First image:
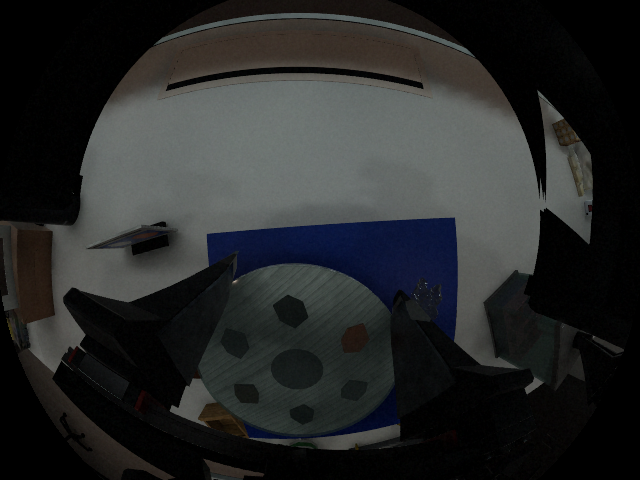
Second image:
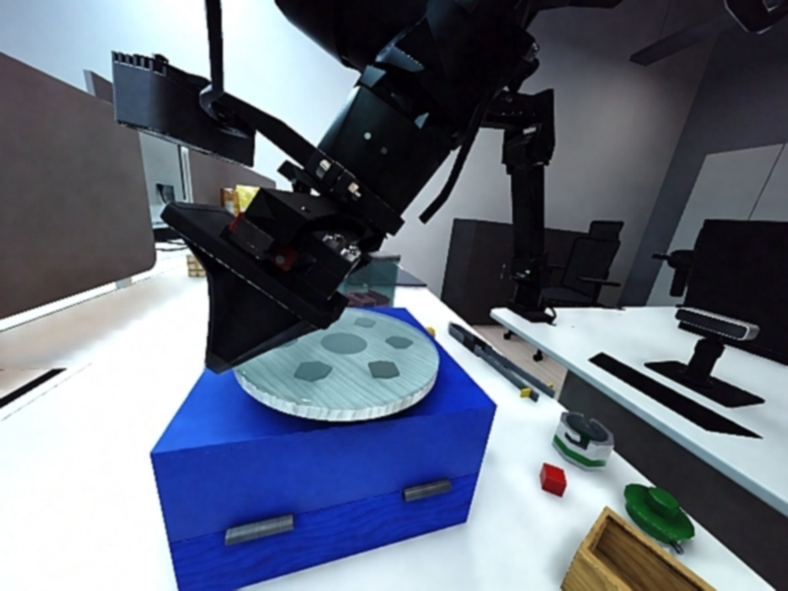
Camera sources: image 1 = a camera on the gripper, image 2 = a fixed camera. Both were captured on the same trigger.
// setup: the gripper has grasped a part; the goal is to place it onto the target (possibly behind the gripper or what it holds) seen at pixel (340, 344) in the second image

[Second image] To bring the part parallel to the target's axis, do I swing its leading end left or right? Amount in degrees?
3° right
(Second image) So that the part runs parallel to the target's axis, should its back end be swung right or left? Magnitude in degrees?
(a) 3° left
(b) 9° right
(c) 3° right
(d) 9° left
a
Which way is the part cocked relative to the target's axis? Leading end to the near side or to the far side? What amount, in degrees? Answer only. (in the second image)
0°
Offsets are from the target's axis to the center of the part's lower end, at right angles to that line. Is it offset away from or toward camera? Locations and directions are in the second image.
Toward
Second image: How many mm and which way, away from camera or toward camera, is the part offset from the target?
32.9 mm toward the camera.
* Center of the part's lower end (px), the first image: (297, 364)
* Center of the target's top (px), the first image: (348, 352)
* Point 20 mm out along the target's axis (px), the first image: (354, 368)
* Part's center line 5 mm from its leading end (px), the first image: (297, 369)
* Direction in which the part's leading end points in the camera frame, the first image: [-0.07, -0.04, 1.00]
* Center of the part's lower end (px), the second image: (343, 351)
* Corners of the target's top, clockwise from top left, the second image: (244, 307), (405, 307), (498, 405), (147, 454)
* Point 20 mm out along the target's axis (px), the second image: (341, 320)
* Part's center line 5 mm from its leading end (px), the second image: (344, 344)
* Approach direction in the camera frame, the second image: [-0.11, 0.95, 0.29]
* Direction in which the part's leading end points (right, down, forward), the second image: [-0.15, 0.95, 0.27]
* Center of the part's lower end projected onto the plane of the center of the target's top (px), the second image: (342, 367)
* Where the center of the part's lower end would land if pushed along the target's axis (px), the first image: (297, 355)
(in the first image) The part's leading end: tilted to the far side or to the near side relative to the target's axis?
Near side
